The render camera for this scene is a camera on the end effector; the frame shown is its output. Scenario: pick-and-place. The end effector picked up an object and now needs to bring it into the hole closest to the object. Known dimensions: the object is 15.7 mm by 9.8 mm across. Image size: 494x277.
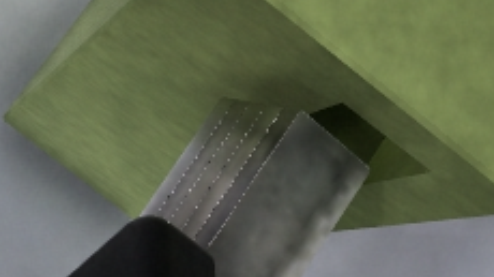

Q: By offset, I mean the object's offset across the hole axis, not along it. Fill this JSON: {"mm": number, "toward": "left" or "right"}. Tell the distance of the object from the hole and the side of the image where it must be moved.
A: {"mm": 5, "toward": "right"}
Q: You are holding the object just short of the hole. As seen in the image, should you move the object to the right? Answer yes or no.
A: Yes
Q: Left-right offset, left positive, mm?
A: 5 mm
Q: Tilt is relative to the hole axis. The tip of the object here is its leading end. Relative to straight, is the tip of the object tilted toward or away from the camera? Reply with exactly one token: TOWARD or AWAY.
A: TOWARD
